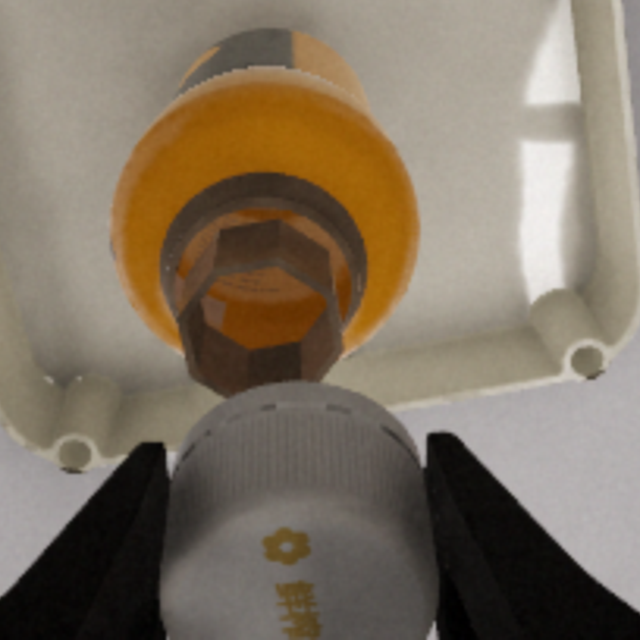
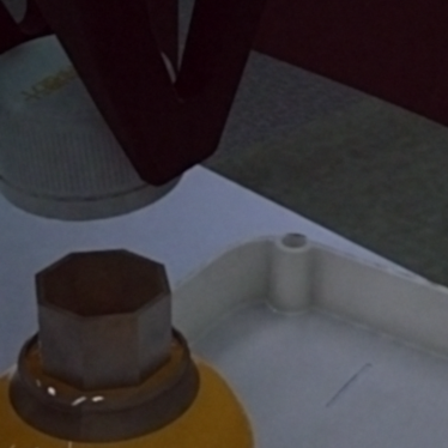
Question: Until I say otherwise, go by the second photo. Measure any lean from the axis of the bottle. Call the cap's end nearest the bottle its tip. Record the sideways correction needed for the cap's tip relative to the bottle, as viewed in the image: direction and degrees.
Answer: Left, 5°
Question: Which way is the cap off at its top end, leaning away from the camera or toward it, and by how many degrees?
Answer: Toward the camera, 4°
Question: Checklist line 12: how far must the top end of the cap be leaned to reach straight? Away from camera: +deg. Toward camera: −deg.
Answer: 4°
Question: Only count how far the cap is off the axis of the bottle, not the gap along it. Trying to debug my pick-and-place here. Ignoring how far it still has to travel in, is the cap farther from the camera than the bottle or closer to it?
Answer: Closer
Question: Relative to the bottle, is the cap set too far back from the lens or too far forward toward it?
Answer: Too far forward toward the lens, 7.3 mm.
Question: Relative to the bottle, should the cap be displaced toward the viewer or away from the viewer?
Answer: Away from the viewer
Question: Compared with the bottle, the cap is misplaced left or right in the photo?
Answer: Left
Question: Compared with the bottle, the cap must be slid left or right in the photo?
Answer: Right
